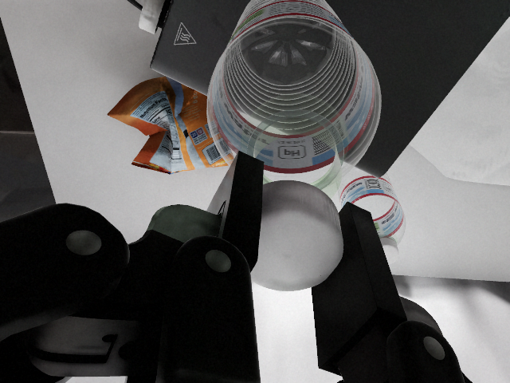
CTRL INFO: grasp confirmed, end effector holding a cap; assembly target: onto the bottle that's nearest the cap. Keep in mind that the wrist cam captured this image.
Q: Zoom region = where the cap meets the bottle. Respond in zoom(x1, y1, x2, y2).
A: zoom(160, 40, 430, 310)
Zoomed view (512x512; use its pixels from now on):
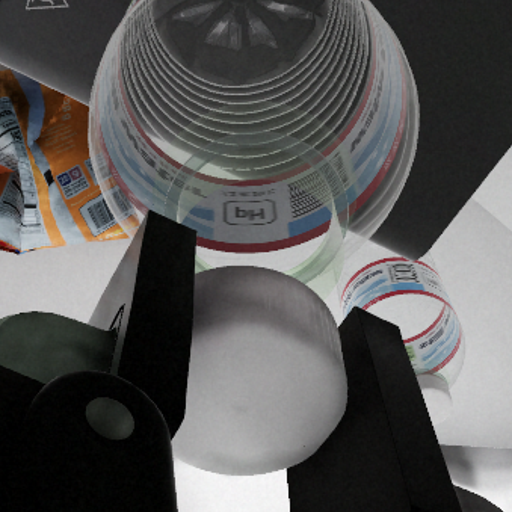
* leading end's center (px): (239, 350)
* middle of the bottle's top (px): (255, 221)
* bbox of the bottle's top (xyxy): [163, 134, 349, 298]
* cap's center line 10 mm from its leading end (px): (240, 399)
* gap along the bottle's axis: 20 mm
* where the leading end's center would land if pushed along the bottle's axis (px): (238, 274)
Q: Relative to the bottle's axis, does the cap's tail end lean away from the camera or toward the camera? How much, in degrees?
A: 0°
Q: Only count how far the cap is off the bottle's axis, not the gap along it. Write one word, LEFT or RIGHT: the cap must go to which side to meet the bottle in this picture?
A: RIGHT
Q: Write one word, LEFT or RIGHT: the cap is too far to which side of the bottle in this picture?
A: LEFT
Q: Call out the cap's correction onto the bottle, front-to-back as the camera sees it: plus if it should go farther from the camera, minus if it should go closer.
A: -9 mm
